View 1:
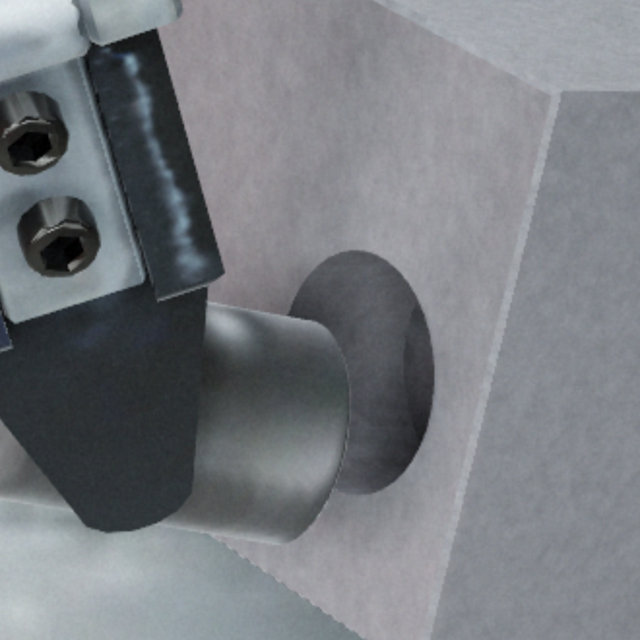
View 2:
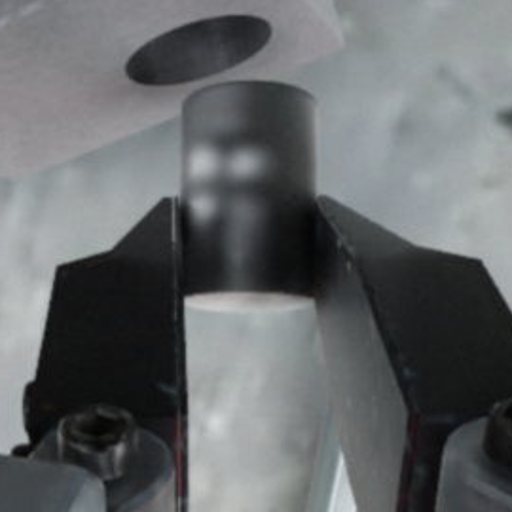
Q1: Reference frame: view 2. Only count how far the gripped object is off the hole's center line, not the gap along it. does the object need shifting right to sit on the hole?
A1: no

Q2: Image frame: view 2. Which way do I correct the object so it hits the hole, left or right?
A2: left

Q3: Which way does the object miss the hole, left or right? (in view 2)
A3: right

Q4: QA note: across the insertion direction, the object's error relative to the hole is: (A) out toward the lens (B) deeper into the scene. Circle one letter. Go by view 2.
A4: B

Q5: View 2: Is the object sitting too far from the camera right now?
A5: Yes

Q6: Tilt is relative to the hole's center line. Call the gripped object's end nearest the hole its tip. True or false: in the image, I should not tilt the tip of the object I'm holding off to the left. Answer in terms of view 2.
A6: False

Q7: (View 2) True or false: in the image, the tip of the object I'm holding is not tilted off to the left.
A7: True

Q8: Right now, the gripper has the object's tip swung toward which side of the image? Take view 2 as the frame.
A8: Right
